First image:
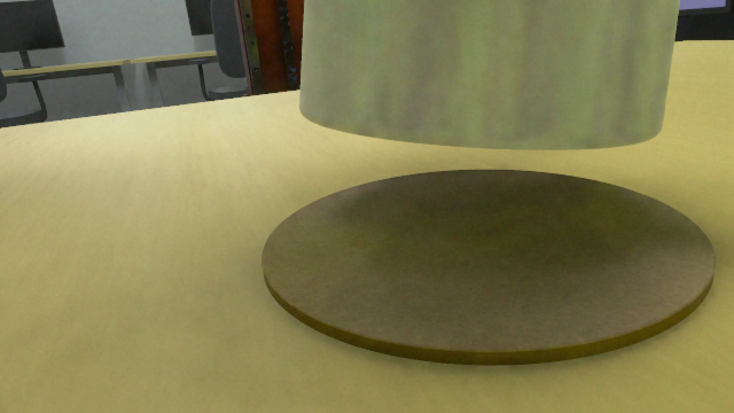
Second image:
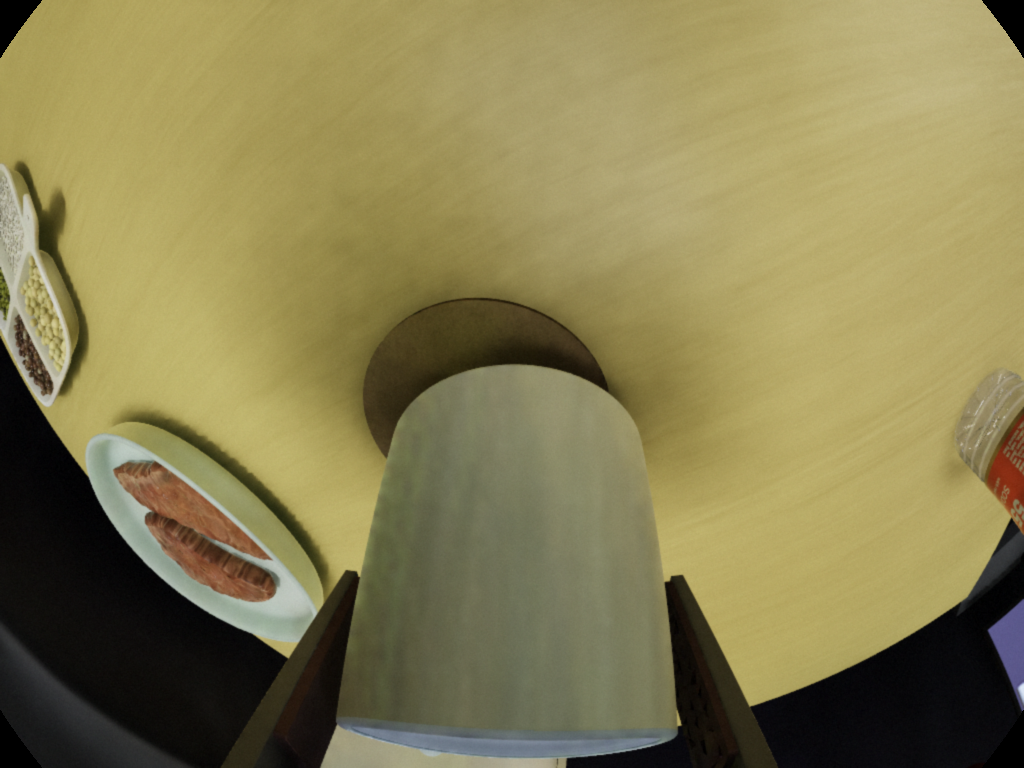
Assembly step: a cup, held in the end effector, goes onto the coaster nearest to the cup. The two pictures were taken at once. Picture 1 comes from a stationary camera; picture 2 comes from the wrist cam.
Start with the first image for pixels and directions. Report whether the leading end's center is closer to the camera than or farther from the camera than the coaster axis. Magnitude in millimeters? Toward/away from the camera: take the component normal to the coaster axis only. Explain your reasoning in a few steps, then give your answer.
The first image: leading end at [469, 119], coaster at [468, 225]
The second image: leading end at [516, 466], coaster at [482, 423]
Let g be the gap along the axis, d the offset away from the first image's camera, and s the offset to the right in the first image
s ≈ 0.7 mm
In the first image it looks 27.2 mm out along the axis: 0.93 g + 0.38 d = 27.2
In the second image it looks 14.8 mm across the axis (right is positive): 0.97 d + 0.23 s = 14.8
Solving: g = 23.1 mm, d = 15.1 mm
Answer: 15.1 mm farther
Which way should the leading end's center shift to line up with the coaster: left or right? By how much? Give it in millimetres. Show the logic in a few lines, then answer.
Leading end at [469, 119], coaster at [468, 225]
Gap along the axis ≈ 23.3 mm
Pushed straight on, it lands at [470, 204]
Its miss has a component of 2.7 px right
Scale that way ≈ 3.96 px/mm
Offset = 2.7 / 3.96 = 0.7 mm
Answer: 0.7 mm left
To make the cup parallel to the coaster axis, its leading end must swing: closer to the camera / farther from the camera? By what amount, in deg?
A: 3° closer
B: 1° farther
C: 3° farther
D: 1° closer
C
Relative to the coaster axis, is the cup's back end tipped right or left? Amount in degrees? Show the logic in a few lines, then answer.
Leading end at [469, 119]
20 mm back along its center line: [476, 36]
If it were straight, that would be at [467, 36]
The difference has a component of 9.2 px right
At about 4.21 px/mm, that's 9.2 / 4.21 = 2.2 mm
Its back end leans asin(2.2 / 20) = 6° that way, so its leading end points left
Answer: 6° right
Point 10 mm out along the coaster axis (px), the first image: [467, 186]
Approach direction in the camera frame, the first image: [0.09, 0.94, 0.33]
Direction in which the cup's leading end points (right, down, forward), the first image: [-0.03, 0.95, 0.30]
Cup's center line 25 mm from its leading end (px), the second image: [514, 526]
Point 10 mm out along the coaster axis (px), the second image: [479, 438]
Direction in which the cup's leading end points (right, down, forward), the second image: [0.03, -0.59, 0.81]
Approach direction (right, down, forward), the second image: [0.09, -0.50, 0.86]
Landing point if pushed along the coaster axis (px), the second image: [521, 427]
